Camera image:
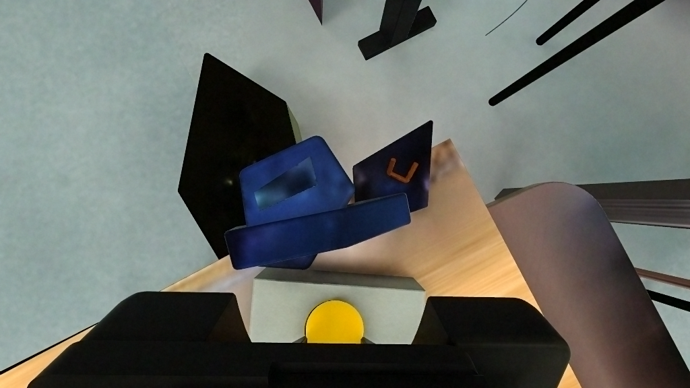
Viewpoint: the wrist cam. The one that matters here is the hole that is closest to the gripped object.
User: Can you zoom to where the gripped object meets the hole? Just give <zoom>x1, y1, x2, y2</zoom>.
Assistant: <zoom>280, 260, 390, 370</zoom>
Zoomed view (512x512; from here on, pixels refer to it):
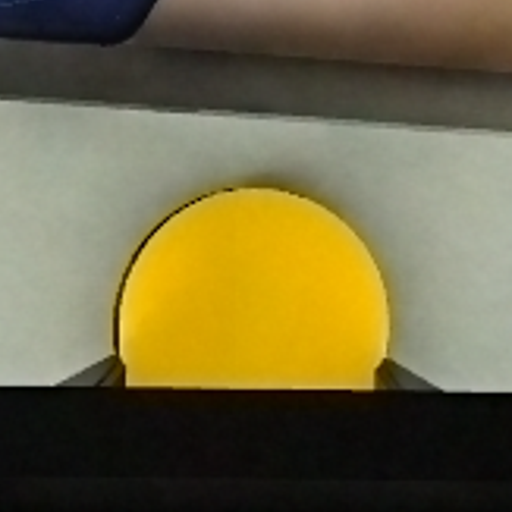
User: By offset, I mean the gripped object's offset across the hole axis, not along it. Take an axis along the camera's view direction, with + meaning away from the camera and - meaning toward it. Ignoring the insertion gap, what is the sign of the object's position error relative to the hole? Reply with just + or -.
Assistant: -
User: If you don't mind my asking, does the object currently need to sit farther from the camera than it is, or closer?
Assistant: farther
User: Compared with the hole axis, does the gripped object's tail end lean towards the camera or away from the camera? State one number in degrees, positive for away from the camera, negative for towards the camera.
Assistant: 1
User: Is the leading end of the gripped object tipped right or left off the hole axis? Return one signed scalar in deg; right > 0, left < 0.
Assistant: 0
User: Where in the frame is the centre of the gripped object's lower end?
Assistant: [254, 319]
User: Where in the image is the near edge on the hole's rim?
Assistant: [258, 187]
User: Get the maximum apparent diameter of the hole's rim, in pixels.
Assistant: 281
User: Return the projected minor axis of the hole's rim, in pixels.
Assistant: 275
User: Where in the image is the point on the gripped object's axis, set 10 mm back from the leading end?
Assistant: [252, 363]
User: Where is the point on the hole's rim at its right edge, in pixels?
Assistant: [389, 333]
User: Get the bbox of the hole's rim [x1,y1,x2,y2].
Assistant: [113, 188, 389, 467]
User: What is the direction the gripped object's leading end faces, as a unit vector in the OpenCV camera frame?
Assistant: [-0.01, 0.00, 1.00]
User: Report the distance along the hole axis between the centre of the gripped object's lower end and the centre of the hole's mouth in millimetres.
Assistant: 1.5 mm
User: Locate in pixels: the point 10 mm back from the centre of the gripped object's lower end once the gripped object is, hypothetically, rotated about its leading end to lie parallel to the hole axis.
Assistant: [252, 361]
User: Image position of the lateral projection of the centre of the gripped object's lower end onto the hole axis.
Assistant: [251, 333]
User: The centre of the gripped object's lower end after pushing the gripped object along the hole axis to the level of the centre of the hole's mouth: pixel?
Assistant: [254, 314]
